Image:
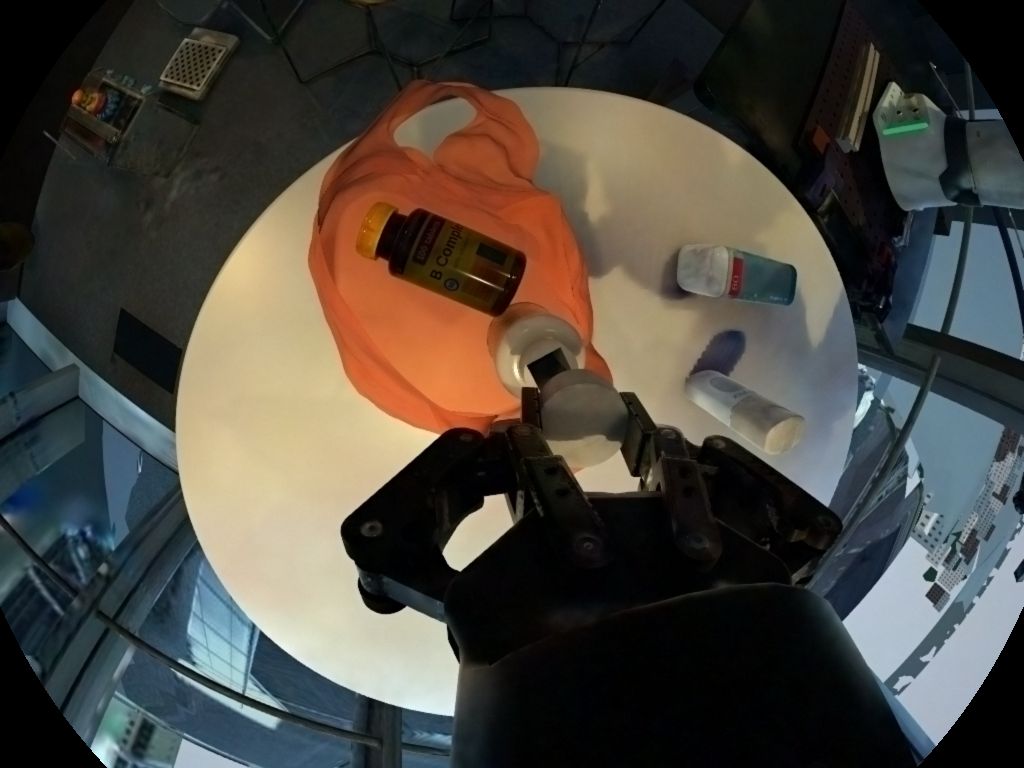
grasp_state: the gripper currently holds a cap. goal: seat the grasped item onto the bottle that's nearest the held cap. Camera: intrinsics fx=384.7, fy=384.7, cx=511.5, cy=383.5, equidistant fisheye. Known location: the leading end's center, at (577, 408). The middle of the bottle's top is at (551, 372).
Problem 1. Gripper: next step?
Swing the cap's back end 10 degrees to the right and 3 degrees toward the top of the picture, pivoting on its leading end. Shift the cap 3.9 mm toward the top of the picture. Then push it straight on.

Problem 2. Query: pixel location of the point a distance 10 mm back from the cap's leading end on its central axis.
(580, 418)

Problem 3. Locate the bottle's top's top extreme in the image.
(552, 344)

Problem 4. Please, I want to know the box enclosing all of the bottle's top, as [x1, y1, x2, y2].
[523, 344, 578, 398]

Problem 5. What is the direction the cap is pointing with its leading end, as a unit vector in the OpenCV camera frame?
[0.02, -0.38, 0.93]

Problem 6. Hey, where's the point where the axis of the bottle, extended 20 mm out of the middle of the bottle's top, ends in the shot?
(561, 384)

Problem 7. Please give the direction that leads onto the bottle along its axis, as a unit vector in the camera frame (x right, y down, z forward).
[-0.15, -0.32, 0.94]

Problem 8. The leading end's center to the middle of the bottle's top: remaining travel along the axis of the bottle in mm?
43.2 mm

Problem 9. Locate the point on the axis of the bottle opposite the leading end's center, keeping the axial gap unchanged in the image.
(575, 400)

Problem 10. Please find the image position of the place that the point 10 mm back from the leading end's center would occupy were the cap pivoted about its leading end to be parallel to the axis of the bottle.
(584, 417)

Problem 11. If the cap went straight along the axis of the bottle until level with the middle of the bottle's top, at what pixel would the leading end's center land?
(553, 378)
